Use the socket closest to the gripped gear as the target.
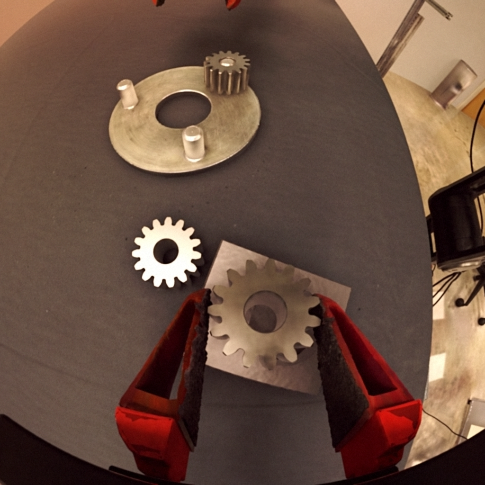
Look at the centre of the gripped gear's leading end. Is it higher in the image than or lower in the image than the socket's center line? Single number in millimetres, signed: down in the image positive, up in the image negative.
-5
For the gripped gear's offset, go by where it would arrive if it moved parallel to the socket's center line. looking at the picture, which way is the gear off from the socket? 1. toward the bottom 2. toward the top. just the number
2
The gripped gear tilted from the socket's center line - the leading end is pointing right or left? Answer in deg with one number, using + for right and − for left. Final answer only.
+5.0
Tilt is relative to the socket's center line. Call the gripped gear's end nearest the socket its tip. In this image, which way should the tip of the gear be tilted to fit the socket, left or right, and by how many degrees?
Left, 5.0 degrees
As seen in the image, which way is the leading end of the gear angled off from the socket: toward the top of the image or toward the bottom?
bottom
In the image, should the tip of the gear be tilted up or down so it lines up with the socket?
up
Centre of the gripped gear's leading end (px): [260, 320]
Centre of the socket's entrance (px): [289, 326]
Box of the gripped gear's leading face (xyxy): [214, 277, 304, 365]
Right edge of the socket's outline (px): [326, 323]
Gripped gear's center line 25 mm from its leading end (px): [265, 311]
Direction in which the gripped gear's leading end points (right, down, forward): [-0.01, 0.44, 0.90]
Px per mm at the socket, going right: 1.8
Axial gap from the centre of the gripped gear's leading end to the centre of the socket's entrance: 14 mm
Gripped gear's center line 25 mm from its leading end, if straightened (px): [271, 325]
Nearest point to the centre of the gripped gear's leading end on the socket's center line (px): [297, 329]
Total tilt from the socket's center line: 12.5 deg
